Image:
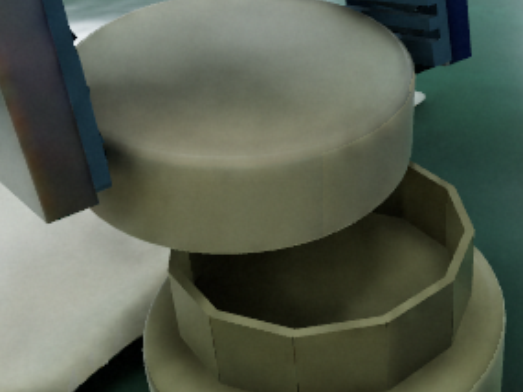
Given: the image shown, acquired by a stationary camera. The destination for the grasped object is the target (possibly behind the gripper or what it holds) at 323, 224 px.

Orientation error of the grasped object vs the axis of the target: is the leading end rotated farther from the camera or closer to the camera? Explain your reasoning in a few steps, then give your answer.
If it were straight, the grasped object would be seen about 60° from end-on
It's seen about 55° from end-on
Its top leans 60 - 55 = 5° closer to the camera, so its leading end points farther from the camera
So: Farther
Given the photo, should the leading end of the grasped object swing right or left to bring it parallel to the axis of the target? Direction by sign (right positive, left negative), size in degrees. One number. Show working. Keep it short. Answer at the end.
Leading end at [248, 143]
10 mm back along its center line: [245, 89]
If it were straight, that would be at [241, 87]
The difference has a component of 3.4 px right
At about 6.67 px/mm, that's 3.4 / 6.67 = 0.5 mm
Its top leans asin(0.5 / 10) = 3° that way, so its leading end points left
So: 3
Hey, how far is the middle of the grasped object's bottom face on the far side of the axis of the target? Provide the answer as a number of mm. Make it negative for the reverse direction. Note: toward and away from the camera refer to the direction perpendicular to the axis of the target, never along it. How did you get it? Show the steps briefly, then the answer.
Leading end at [248, 143], target at [323, 224]
Gap along the axis ≈ 8.7 mm
Pushed straight on, it lands at [253, 188]
Its miss has a component of 44.0 px farther from the camera
Scale that way ≈ 3.61 px/mm
Offset = 44.0 / 3.61 = 12.2 mm
So: 12.2
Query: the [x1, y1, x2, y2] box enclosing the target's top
[167, 148, 471, 334]
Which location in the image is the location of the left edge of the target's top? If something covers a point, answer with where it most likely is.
[167, 242]
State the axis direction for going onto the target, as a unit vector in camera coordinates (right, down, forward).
[-0.01, 0.89, 0.45]
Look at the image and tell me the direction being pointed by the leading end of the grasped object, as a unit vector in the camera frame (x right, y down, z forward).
[-0.07, 0.86, 0.51]
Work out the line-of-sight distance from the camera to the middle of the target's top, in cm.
11.8 cm
